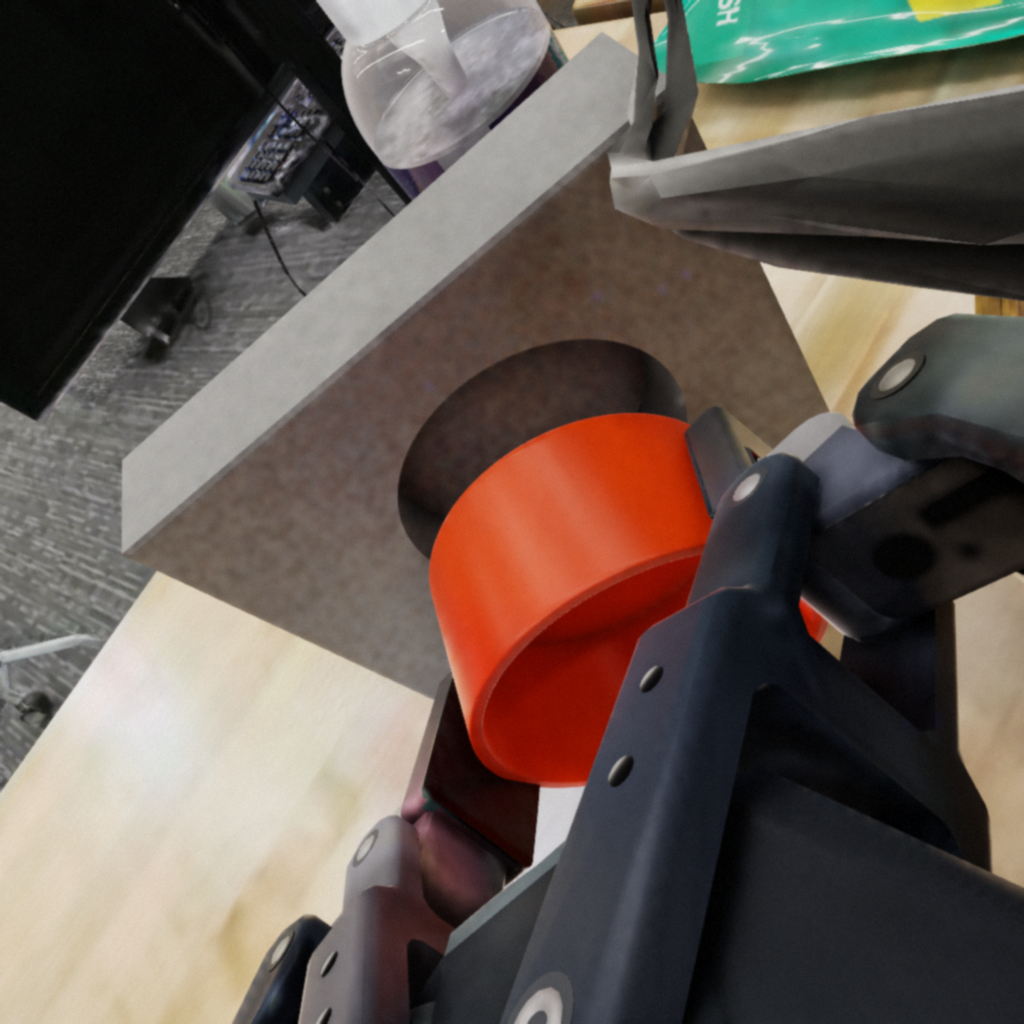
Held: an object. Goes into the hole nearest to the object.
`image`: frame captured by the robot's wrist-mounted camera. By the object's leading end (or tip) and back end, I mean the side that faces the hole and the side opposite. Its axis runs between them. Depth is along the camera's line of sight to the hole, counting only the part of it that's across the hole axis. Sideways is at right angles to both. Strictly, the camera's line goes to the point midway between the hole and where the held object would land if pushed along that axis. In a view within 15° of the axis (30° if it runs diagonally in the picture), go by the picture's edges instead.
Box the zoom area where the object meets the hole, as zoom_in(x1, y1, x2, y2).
zoom_in(270, 250, 770, 750)
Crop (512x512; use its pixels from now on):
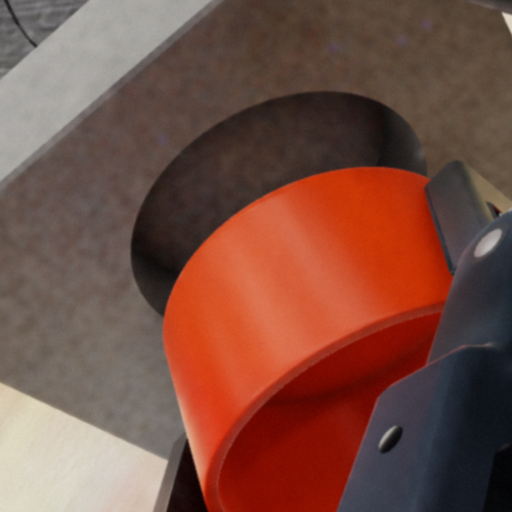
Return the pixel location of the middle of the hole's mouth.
[284, 228]
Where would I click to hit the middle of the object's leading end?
[318, 294]
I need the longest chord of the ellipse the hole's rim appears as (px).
317 px
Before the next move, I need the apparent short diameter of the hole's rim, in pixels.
217 px
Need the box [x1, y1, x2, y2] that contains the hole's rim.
[131, 91, 426, 336]
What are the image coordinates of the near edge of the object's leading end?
[261, 190]
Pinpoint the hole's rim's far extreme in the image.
[330, 310]
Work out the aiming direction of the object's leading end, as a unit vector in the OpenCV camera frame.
[-0.30, -0.67, 0.68]
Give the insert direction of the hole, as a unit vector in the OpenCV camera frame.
[-0.32, -0.67, 0.67]
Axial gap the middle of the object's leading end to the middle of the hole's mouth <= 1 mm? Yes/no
No
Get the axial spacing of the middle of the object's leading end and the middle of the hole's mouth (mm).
17.8 mm
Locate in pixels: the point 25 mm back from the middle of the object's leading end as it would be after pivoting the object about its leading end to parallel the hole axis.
[377, 400]
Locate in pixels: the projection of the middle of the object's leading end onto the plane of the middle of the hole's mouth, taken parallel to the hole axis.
[284, 232]
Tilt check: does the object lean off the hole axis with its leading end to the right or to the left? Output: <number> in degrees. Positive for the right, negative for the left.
+1
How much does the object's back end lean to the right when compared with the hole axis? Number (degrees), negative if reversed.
-1
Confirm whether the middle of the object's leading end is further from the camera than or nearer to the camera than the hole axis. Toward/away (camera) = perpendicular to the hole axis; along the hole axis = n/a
Further
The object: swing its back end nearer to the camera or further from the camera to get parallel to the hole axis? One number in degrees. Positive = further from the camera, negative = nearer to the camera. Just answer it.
+1
